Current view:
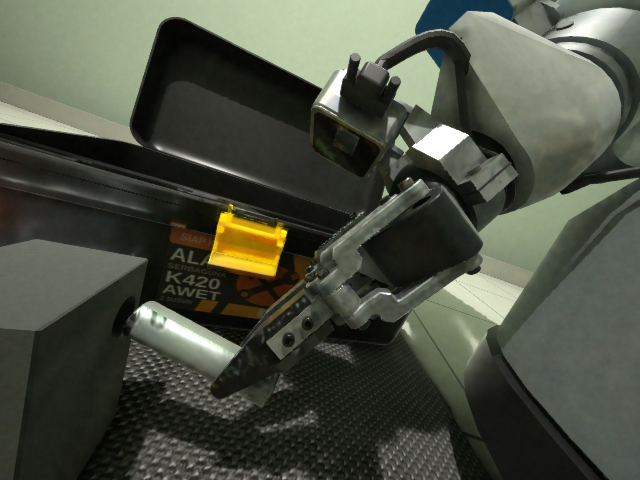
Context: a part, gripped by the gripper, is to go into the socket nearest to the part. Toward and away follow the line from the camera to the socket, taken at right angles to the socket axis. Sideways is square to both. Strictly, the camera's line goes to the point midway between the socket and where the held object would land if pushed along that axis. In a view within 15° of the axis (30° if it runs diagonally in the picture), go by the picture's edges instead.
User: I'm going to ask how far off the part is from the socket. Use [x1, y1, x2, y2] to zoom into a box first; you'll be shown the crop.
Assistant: [50, 200, 250, 400]
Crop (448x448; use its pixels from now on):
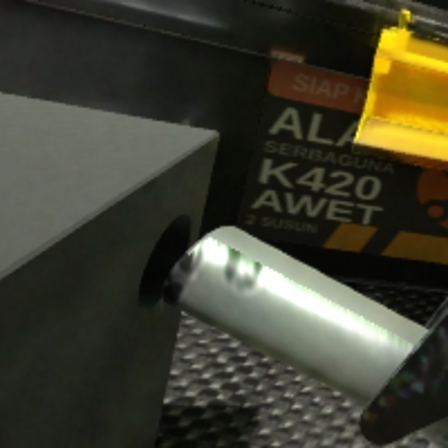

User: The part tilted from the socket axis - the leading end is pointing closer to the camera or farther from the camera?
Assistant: farther

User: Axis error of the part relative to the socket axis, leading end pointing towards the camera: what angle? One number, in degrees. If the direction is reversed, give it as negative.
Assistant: -7

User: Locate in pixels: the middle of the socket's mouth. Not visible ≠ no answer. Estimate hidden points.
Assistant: [166, 260]

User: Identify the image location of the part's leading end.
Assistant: [197, 261]

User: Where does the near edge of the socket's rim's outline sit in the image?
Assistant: [148, 258]

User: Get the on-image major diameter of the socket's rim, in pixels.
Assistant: 106

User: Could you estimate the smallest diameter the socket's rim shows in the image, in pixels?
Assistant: 32

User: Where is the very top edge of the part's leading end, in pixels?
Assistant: [229, 224]

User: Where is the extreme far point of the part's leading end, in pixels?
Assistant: [213, 264]

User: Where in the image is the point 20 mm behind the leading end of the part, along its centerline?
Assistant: [283, 306]

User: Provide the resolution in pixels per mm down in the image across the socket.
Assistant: 5.5

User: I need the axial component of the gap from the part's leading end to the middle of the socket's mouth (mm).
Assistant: 5.3

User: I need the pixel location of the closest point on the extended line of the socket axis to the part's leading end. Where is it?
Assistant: [197, 263]

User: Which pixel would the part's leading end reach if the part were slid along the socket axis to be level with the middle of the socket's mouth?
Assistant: [167, 258]
